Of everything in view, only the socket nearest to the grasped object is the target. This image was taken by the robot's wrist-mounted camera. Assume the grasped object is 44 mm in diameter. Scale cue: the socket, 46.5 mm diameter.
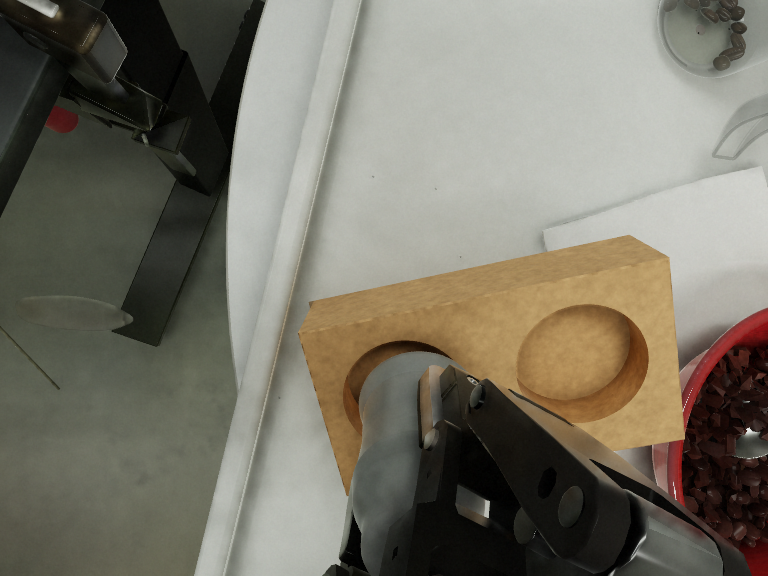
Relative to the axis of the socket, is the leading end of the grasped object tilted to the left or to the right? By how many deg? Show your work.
Leading end at (419, 404)
30 mm back along its center line: (418, 457)
If it were straight, that would be at (421, 452)
The difference has a component of 2.5 px to the left
At about 3.22 px/mm, that's 2.5 / 3.22 = 0.8 mm
Its rear end leans asin(0.8 / 30) = 2° that way, so its leading end points to the right
So: Right, 2 degrees
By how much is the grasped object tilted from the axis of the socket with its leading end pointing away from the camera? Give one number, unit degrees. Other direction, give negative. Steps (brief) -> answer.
If it were straight, the grasped object would be seen about 29° from end-on
It's seen about 33° from end-on
Its rear end leans 33 - 29 = 4° further from the camera, so its leading end points nearer to the camera
So: -4
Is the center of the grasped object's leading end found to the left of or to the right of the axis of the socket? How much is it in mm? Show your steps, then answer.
Leading end at (419, 404), socket at (405, 398)
Gap along the axis ≈ 4.2 mm
Pushed straight in, it lands at (419, 398)
Its miss has a component of 14.1 px to the right
Scale that way ≈ 2.71 px/mm
Offset = 14.1 / 2.71 = 5.2 mm
So: Right, 5.2 mm
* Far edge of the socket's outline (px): (406, 452)
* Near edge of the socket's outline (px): (404, 340)
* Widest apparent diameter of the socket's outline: 126 px
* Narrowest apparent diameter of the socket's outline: 112 px
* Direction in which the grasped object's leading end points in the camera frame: [0.07, -0.36, 0.93]
